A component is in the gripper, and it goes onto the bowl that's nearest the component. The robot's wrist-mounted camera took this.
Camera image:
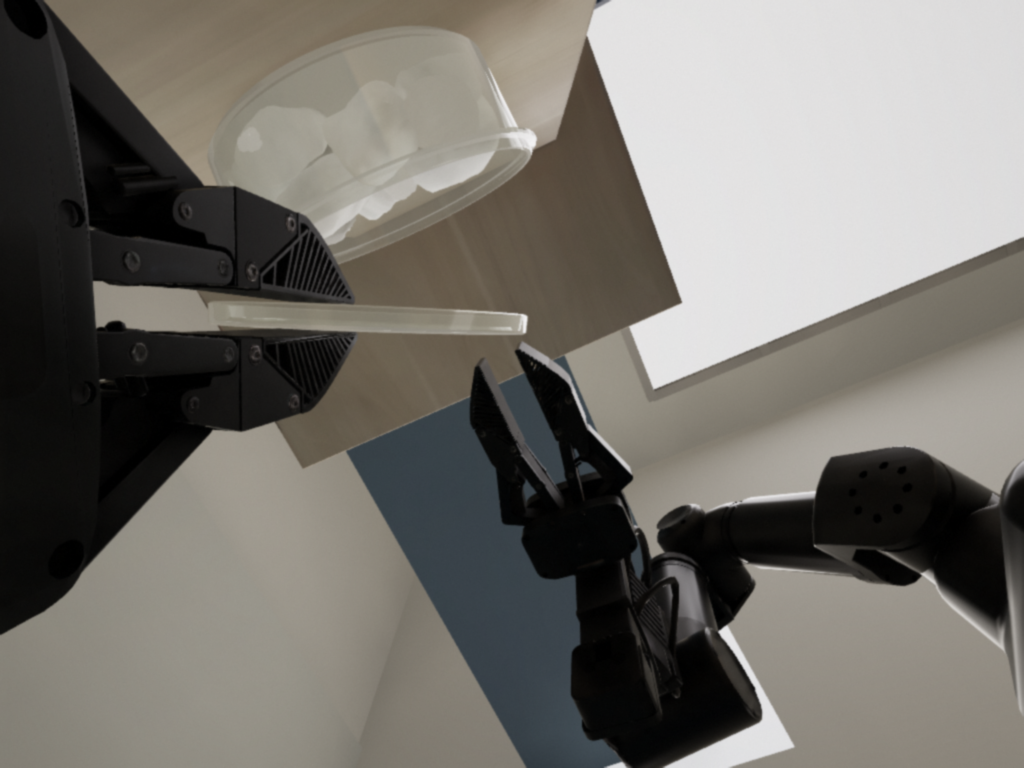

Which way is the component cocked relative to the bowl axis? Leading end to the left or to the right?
Right
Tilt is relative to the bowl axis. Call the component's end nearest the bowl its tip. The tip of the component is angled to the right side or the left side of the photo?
It is angled to the right side.
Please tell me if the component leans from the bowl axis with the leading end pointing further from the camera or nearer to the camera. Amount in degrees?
2 degrees further
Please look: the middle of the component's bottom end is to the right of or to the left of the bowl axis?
Left
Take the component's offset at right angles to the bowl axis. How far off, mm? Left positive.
28.4 mm
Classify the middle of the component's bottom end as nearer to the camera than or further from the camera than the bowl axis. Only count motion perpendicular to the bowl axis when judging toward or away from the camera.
Further
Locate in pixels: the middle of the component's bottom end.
(380, 309)
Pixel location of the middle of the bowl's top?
(397, 219)
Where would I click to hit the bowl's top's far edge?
(400, 239)
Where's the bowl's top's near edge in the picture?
(392, 183)
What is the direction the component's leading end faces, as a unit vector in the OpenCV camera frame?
[0.04, -0.99, -0.12]
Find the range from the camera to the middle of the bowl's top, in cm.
26.4 cm
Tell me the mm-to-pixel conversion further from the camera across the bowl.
0.3
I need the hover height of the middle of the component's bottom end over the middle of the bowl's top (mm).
35.9
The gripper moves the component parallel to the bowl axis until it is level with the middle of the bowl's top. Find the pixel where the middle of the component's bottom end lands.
(346, 245)
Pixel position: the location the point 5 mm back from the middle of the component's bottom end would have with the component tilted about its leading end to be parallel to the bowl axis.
(384, 318)
